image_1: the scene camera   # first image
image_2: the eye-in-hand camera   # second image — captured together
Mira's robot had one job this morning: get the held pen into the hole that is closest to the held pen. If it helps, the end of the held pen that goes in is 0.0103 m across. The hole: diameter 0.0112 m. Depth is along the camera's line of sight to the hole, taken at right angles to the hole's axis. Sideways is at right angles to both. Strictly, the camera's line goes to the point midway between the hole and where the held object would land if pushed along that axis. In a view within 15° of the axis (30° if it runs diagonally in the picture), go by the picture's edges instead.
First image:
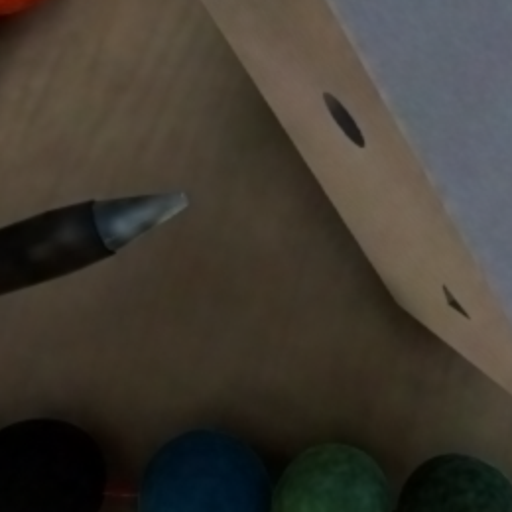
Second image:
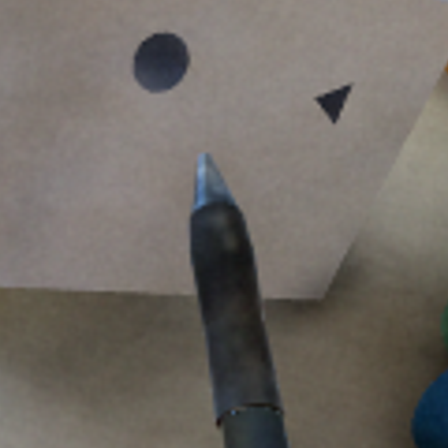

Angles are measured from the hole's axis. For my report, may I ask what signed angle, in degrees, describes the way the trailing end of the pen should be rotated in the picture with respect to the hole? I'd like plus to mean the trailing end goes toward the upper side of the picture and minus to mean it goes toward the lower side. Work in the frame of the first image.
-15°
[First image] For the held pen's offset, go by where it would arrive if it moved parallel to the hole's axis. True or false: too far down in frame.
False
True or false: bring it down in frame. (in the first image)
True
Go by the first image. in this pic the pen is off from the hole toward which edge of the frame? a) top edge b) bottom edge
a
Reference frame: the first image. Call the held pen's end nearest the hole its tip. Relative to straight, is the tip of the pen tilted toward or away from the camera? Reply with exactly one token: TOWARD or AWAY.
TOWARD
